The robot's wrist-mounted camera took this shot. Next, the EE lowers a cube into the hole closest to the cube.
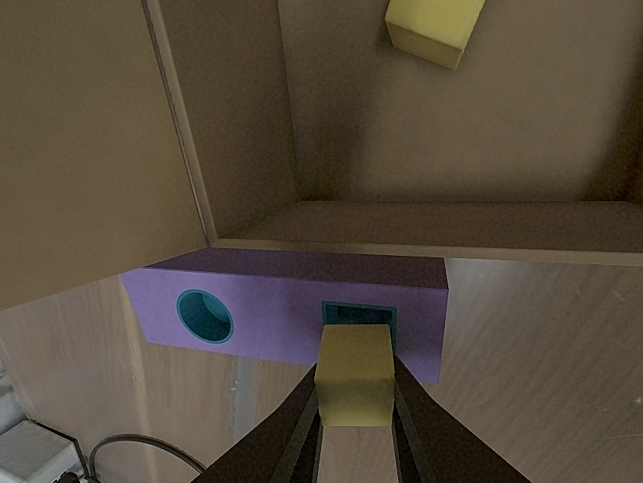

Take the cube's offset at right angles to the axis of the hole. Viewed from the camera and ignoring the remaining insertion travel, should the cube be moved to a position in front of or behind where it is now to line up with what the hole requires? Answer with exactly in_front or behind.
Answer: in_front
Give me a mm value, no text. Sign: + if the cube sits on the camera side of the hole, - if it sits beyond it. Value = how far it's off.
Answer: -2.1
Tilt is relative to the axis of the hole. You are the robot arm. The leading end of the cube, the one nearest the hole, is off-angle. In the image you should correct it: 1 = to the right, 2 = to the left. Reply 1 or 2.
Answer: 1
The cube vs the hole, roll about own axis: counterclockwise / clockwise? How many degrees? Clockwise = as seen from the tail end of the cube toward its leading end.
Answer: Clockwise, 2°
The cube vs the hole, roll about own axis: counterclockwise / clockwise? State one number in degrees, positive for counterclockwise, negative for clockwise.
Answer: -2
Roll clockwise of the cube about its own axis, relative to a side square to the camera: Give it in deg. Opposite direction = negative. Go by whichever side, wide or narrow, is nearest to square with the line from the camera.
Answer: -2
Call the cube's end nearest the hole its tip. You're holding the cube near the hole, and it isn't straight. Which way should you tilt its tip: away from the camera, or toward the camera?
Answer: away
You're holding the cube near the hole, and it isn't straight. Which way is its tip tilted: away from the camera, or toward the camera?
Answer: toward
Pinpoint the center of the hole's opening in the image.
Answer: (359, 335)
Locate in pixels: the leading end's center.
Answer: (357, 347)
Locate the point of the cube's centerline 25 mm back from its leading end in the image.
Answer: (355, 403)
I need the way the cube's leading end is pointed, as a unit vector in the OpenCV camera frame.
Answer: [0.02, -0.49, 0.87]
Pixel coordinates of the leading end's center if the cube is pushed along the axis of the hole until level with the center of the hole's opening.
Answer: (359, 339)
